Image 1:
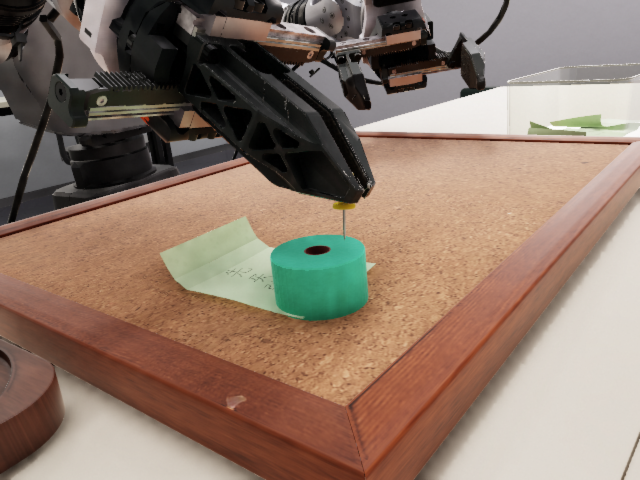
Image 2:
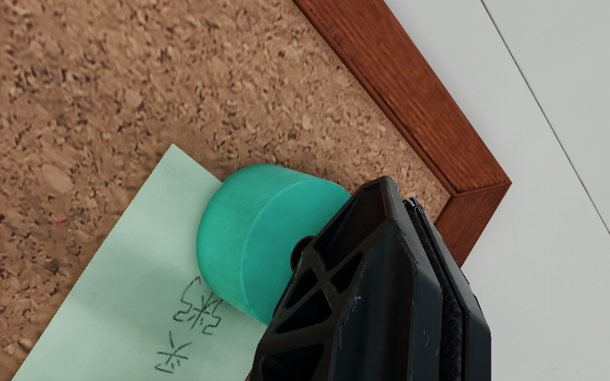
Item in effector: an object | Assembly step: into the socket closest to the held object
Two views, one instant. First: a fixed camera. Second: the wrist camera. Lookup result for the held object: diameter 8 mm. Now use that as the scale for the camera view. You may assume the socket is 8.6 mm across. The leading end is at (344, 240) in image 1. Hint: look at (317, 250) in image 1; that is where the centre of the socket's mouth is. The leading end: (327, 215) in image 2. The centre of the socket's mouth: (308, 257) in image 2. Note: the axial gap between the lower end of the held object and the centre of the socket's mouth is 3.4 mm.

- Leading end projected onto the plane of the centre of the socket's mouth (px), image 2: (317, 211)
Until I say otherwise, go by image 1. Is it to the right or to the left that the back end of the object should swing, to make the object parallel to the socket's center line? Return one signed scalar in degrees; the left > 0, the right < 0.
4
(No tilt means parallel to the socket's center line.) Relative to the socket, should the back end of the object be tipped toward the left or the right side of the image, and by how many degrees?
Toward the left side, 4 degrees
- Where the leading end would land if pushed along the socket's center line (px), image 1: (345, 249)
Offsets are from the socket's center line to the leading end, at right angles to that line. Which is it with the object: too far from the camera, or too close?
Too close to the camera, 1.7 mm.
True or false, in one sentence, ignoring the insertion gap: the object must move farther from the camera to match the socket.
True, it must move farther from the camera.
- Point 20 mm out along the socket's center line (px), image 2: (371, 285)
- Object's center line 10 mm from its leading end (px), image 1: (344, 211)
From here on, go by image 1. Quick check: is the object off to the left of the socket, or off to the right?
It's off to the right.
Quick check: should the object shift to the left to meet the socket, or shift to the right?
It should shift to the left.
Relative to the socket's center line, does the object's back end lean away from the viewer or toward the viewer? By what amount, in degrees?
9 deg away
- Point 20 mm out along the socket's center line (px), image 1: (312, 195)
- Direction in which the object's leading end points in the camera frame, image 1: [0.03, 0.98, 0.18]
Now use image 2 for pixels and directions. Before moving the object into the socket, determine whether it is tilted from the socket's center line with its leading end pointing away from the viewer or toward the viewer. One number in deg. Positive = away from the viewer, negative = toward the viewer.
10
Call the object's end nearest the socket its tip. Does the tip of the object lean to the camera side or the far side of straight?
It leans to the far side, by 10°.
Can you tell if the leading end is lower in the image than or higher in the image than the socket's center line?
Higher
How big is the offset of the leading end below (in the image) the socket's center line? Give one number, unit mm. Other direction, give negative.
-9.8
